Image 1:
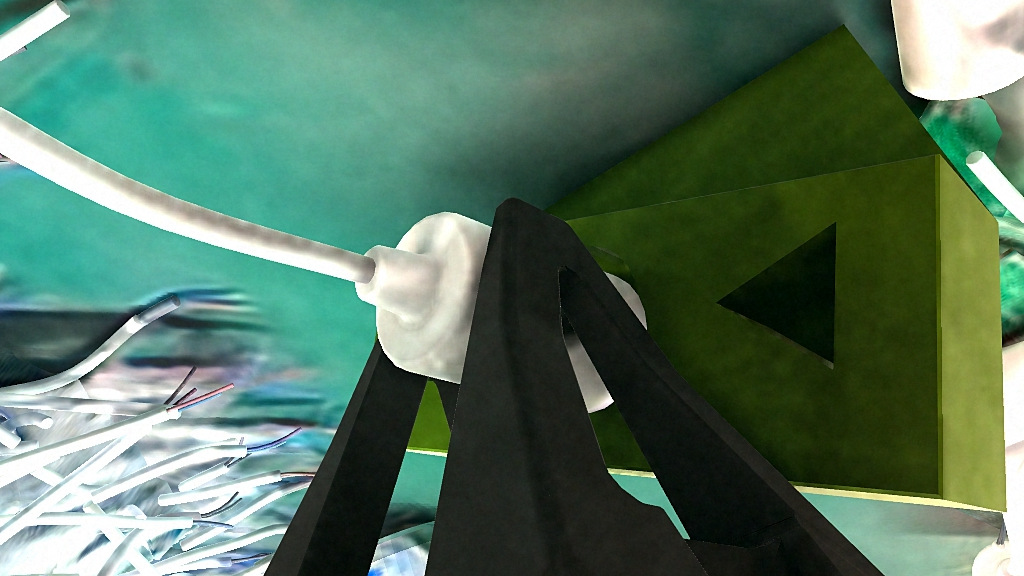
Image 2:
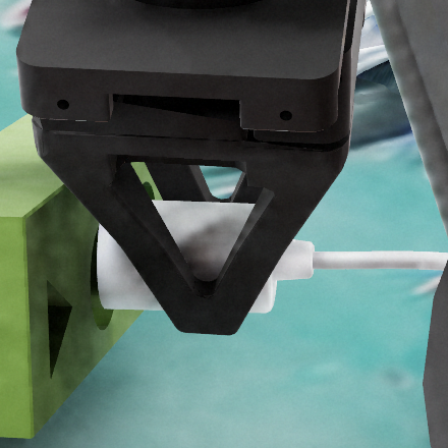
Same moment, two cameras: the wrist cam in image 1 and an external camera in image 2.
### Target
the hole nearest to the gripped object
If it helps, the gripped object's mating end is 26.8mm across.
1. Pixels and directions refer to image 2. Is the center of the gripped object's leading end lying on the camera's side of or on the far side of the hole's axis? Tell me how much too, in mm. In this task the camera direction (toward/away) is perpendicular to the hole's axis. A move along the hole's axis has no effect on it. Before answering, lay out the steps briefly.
Image 2: leading end at (106, 253), hole at (104, 274)
Image 1: leading end at (591, 342), hole at (579, 312)
Let g be the gap along the axis, d the offset away from image 2's camera, and s the offset downward in image 2
s ≈ -5.1 mm
In image 2 it looks 0.3 mm out along the axis: 0.97 g + 0.25 d = 0.3
In image 1 it looks -4.1 mm out along the axis: 0.66 g + 0.75 d + 0.05 s = -4.1
Solving: g = 2.1 mm, d = -7.0 mm
Final answer: 7.0 mm to the camera's side

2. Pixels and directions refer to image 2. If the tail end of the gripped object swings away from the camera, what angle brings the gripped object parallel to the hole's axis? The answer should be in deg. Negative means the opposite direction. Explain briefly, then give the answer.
Leading end at (106, 253)
50 mm back along its center line: (311, 260)
If it were straight, that would be at (309, 260)
The difference has a component of 2.6 px away from the camera
At about 0.65 px/mm, that's 2.6 / 0.65 = 4.0 mm
Its tail end leans asin(4.0 / 50) = 5° that way, so its leading end points towards the camera
Final answer: -5
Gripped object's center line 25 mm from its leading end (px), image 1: (493, 311)
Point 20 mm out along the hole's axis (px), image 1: (511, 288)
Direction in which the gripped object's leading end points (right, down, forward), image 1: [0.73, 0.26, 0.63]
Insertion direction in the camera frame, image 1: [0.68, 0.25, 0.69]
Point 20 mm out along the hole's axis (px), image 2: (183, 277)
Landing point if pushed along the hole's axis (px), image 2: (98, 253)
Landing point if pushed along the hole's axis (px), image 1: (598, 345)
